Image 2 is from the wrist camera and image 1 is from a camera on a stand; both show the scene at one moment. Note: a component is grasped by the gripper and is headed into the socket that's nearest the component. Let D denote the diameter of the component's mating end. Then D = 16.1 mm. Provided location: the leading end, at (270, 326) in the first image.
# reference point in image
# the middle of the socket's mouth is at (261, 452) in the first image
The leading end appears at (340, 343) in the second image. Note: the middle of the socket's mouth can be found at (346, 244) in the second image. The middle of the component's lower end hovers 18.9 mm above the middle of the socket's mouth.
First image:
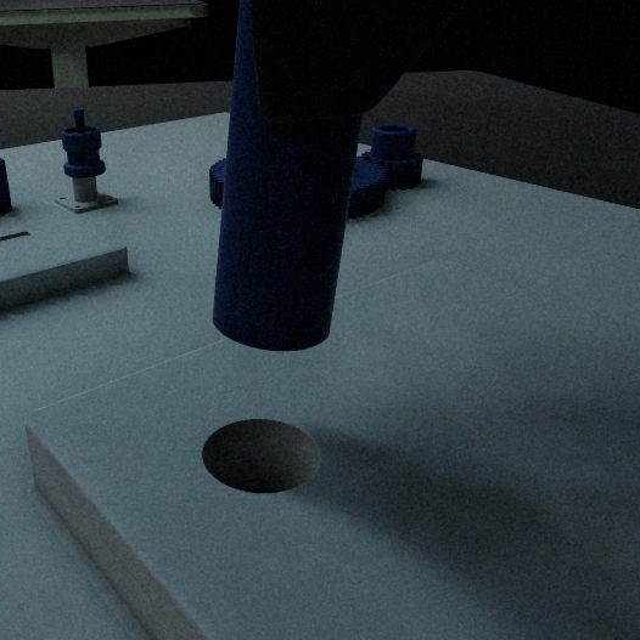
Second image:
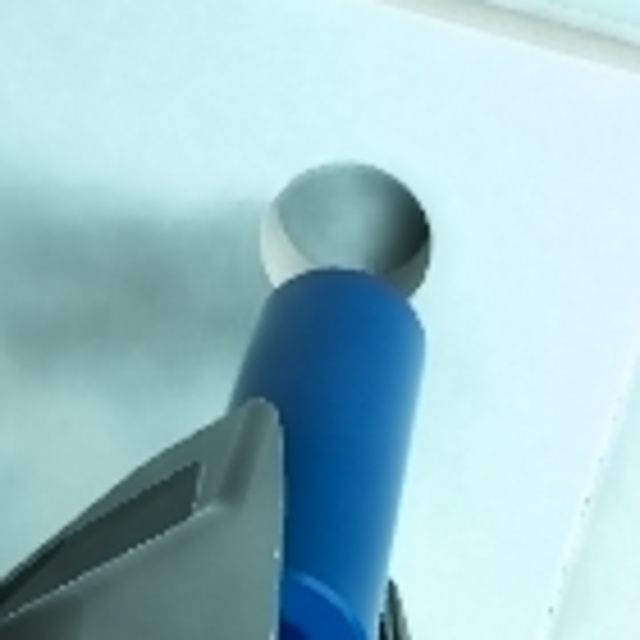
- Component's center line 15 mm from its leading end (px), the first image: (282, 221)
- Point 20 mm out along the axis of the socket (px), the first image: (262, 330)
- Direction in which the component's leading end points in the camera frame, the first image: [-0.08, 0.93, 0.36]
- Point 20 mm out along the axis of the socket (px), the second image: (327, 314)
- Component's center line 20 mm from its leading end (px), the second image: (311, 453)
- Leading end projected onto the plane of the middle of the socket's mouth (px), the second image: (356, 276)
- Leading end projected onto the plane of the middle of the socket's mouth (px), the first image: (268, 439)
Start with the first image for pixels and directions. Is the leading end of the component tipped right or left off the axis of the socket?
Left
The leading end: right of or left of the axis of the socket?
Right
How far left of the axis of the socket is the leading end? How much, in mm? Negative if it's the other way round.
-1
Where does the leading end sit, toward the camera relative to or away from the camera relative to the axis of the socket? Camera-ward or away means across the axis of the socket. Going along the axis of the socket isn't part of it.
Away
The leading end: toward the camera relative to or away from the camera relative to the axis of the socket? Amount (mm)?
3 mm away
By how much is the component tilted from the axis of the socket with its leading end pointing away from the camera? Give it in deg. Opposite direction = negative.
-4
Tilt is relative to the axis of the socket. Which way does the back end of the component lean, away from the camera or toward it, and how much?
Away from the camera, 4 degrees.
